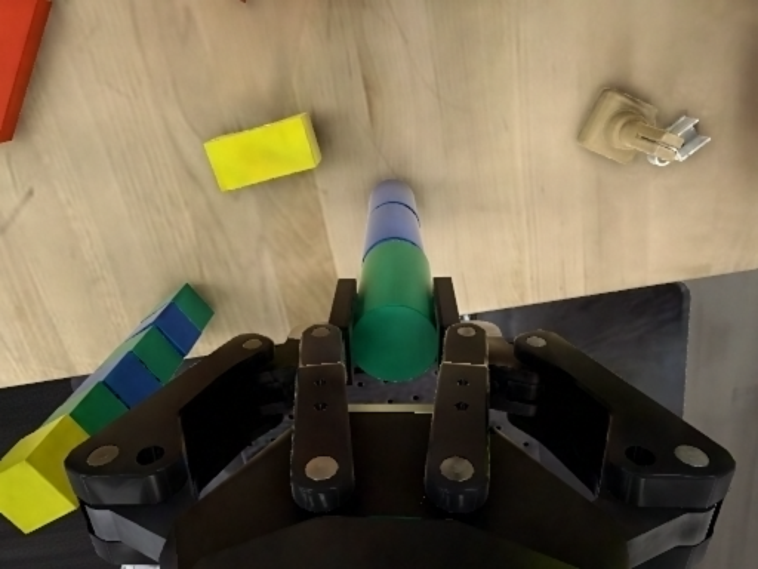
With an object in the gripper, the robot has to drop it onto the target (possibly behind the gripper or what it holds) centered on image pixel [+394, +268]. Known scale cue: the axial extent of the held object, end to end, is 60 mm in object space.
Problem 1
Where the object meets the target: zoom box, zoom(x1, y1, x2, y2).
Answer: zoom(290, 190, 490, 390)
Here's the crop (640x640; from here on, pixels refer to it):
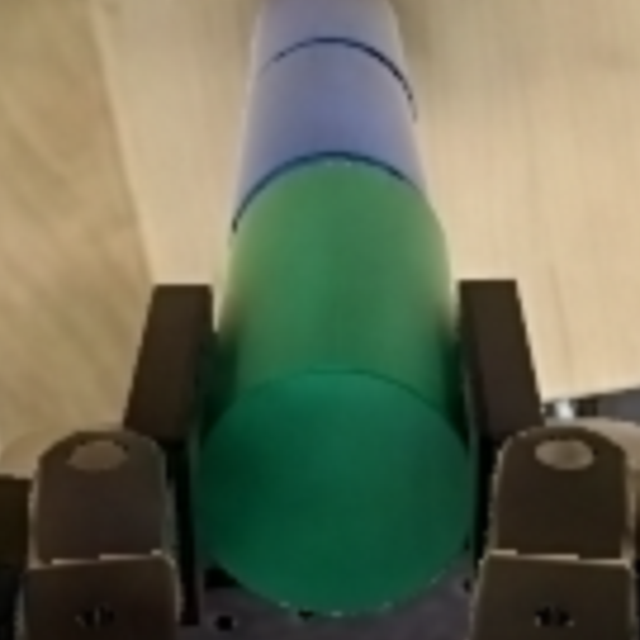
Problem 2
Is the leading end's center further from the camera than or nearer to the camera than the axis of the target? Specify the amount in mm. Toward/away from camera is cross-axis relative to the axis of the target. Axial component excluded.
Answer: 2 mm nearer
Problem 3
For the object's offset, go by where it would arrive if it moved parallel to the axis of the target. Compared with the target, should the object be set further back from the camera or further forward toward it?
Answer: Further back
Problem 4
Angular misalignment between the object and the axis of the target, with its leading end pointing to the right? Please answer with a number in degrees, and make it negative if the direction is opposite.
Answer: 2
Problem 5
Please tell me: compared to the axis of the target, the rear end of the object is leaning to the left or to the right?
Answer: Left
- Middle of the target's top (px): [334, 252]
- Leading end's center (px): [339, 263]
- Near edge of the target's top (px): [328, 151]
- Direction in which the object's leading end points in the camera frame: [0.04, -0.42, 0.91]
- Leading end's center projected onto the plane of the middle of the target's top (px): [337, 236]
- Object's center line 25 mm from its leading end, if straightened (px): [343, 340]
